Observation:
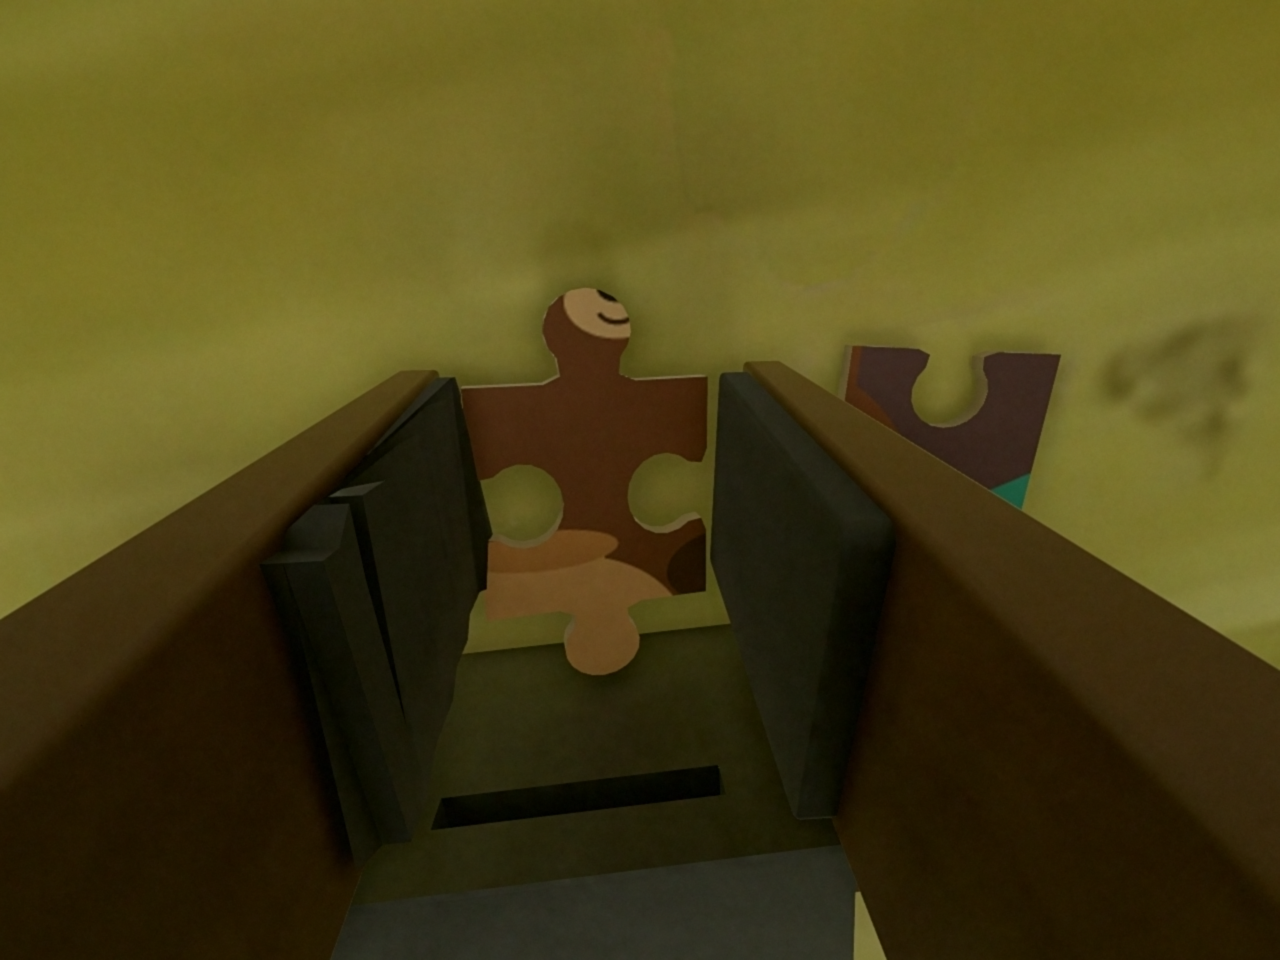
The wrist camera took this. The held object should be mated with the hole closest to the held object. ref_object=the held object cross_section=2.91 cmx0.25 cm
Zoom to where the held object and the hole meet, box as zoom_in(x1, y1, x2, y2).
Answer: zoom_in(240, 170, 980, 910)
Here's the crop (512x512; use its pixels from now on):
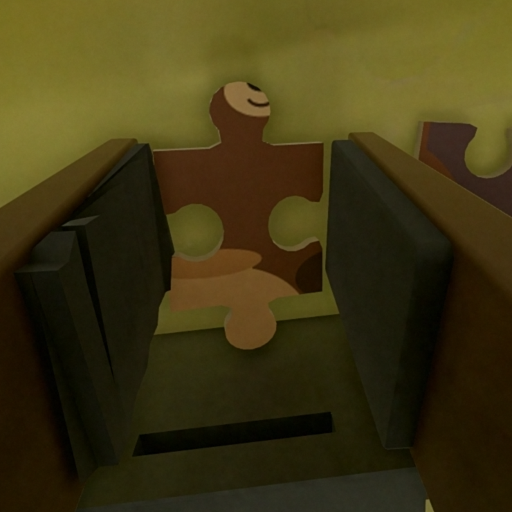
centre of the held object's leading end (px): (251, 345)
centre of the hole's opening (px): (235, 433)
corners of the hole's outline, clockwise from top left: (139, 434), (331, 411), (336, 432), (131, 456)
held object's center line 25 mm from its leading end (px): (245, 226)
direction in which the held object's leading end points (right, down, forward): [0.03, 0.96, 0.27]
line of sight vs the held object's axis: 55°
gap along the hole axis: 1.7 mm
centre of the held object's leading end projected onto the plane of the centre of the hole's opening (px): (252, 352)
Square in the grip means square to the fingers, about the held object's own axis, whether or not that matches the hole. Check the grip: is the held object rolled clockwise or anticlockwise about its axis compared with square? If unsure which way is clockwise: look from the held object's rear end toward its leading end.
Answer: anticlockwise
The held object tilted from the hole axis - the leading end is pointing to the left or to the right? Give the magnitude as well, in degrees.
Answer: 4° left
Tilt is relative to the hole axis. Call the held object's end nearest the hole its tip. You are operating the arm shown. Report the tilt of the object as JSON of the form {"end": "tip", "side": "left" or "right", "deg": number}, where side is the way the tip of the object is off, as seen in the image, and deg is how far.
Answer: {"end": "tip", "side": "left", "deg": 4}
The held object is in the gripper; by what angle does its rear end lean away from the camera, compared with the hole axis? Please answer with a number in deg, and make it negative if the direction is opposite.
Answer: +1
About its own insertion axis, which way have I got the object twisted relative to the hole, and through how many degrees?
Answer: Counterclockwise, through 10 degrees.
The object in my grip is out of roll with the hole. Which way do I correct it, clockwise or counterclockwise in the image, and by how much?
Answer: Clockwise, by 10°.
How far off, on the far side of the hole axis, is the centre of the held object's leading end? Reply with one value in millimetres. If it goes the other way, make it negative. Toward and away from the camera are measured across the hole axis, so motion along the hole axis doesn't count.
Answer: +18.8
